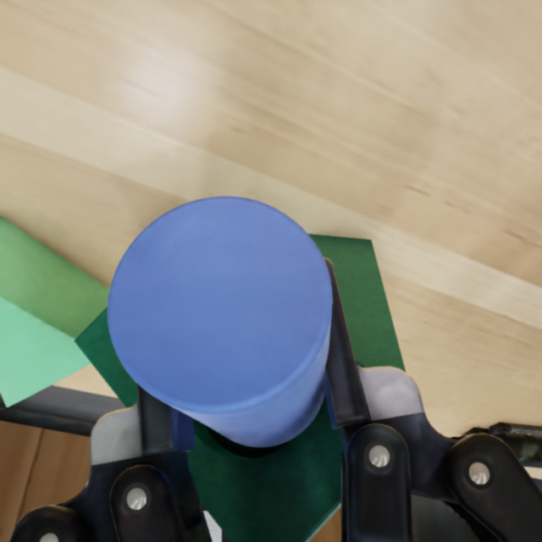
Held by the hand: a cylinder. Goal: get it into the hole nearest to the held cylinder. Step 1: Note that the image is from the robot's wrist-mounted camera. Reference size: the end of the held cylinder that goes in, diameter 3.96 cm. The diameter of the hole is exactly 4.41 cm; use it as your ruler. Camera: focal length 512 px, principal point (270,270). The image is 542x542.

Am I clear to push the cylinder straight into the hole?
Not yet. Tilt the cylinder's rear end 8° toward the bottom of the picture and 8° further from the camera, pivoting on its leading end. Move the cylinder 4 mm toward the bottom of the picture and 7 mm further from the camera. Then push it straight in.
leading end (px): (261,378)
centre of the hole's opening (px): (244,385)
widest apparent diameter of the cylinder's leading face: 132 px
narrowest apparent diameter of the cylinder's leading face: 128 px
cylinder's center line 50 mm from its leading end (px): (240,330)
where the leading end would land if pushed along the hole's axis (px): (267,381)
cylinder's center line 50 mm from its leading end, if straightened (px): (198,349)
